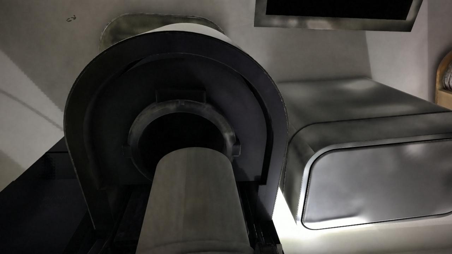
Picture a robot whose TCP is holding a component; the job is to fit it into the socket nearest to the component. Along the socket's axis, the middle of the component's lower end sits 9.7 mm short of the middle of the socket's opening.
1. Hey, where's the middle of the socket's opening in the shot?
[183, 152]
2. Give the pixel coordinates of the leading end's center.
[194, 169]
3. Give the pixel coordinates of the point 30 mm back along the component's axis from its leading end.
[194, 232]
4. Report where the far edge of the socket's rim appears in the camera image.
[181, 185]
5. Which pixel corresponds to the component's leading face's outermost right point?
[231, 169]
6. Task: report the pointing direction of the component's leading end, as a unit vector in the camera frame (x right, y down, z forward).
[-0.10, -0.72, 0.69]
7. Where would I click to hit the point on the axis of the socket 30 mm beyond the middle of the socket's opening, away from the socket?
[178, 193]
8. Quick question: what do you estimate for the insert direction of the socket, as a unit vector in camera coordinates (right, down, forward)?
[-0.10, -0.46, 0.88]
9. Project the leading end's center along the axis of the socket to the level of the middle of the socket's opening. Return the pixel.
[195, 158]
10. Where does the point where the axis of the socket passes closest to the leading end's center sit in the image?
[181, 163]
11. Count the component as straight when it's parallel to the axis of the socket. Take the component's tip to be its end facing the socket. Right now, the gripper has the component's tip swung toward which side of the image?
Left
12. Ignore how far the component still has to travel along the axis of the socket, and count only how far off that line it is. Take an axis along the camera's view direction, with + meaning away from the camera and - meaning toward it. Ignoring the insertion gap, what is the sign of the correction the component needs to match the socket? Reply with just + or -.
-
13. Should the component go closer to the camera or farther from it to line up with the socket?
Closer
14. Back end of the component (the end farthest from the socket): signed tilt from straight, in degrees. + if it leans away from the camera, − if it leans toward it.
19°
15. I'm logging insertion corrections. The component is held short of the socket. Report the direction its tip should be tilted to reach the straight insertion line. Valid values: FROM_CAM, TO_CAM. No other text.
FROM_CAM
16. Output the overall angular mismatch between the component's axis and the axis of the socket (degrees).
19 deg
